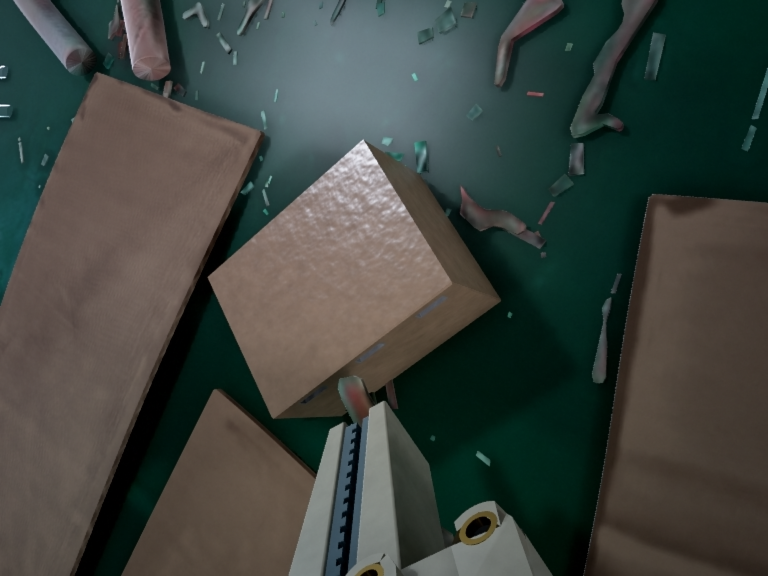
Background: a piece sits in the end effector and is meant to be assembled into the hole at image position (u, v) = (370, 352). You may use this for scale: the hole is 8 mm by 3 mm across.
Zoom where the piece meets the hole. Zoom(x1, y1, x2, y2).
zoom(280, 290, 410, 420)
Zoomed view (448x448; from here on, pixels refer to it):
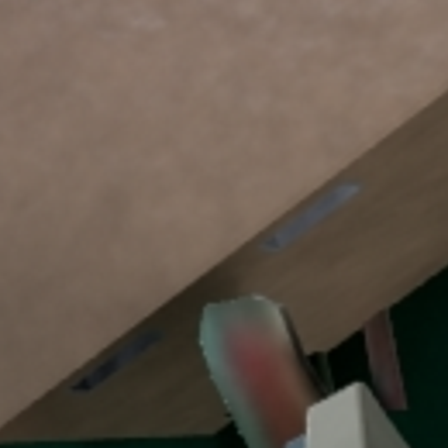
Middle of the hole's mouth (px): [311, 217]
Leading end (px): [222, 297]
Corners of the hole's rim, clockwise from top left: [261, 245], [341, 185], [361, 188], [282, 247]
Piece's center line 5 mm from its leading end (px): [255, 358]
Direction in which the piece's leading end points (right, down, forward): [-0.49, -0.84, 0.25]
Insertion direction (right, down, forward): [-0.46, -0.80, 0.38]
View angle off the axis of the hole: 72°
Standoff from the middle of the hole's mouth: 3.3 mm
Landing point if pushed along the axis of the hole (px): [202, 259]
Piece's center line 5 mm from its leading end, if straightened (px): [253, 357]
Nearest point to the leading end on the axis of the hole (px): [331, 254]
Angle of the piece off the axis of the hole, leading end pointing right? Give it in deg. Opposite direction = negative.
-1
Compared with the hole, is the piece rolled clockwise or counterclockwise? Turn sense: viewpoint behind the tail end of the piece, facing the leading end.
Clockwise
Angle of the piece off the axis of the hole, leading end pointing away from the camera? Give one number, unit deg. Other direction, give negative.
-8
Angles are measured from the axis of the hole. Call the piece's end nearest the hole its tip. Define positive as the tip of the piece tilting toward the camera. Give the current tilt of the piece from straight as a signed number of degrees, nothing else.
8
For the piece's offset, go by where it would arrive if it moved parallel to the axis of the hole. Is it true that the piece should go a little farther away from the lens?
Yes
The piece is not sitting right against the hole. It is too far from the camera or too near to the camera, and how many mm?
Too near to the camera, by 3.2 mm.
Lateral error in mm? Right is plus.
-8.4 mm
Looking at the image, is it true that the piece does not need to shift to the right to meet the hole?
No
